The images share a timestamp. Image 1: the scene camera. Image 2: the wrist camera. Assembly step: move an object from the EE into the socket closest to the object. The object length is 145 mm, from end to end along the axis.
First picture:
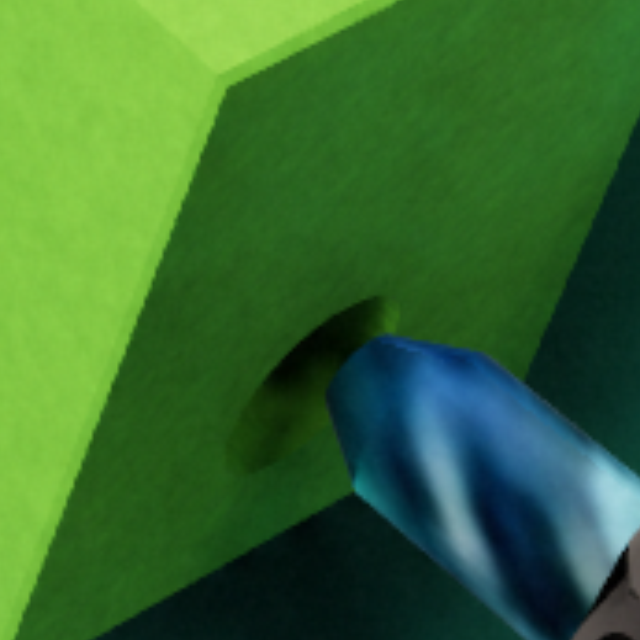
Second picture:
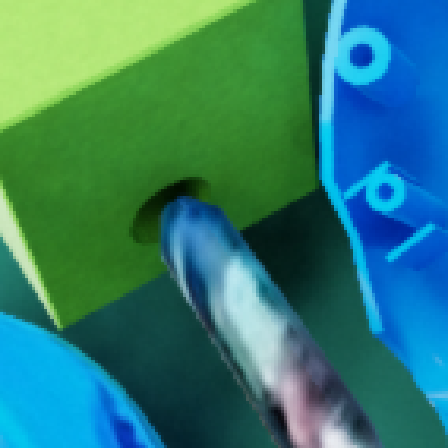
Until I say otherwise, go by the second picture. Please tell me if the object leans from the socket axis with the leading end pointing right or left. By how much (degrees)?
right, 1°
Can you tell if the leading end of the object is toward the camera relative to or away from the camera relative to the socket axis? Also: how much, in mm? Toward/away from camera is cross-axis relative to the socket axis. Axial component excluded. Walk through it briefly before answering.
The second picture: leading end at (176, 209), socket at (171, 211)
The first picture: leading end at (358, 369), socket at (311, 385)
Let g be the gap along the axis, d the offset away from the second picture's camera, and s the offset to the right in the second picture
s ≈ 0.9 mm
In the second picture it looks 0.2 mm out along the axis: 0.85 g + 0.53 d = 0.2
In the first picture it looks -2.7 mm across the axis (down is positive): 0.53 d - 0.85 s = -2.7
Solving: g = 2.5 mm, d = -3.7 mm
Answer: toward, 3.7 mm
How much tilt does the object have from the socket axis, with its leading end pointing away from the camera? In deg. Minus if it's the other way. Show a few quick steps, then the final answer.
Leading end at (176, 209)
30 mm back along its center line: (265, 344)
If it were straight, that would be at (274, 350)
The difference has a component of 9.0 px toward the camera
At about 2.9 px/mm, that's 9.0 / 2.9 = 3.1 mm
Its tail end leans asin(3.1 / 30) = 6° that way, so its leading end points away from the camera
Answer: 6
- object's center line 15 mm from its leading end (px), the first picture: (523, 508)
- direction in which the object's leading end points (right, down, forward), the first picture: [-0.70, -0.59, 0.41]
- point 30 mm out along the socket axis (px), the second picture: (266, 349)
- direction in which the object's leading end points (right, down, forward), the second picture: [-0.47, -0.68, 0.56]
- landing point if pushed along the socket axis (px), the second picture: (168, 197)
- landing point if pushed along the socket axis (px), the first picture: (329, 343)
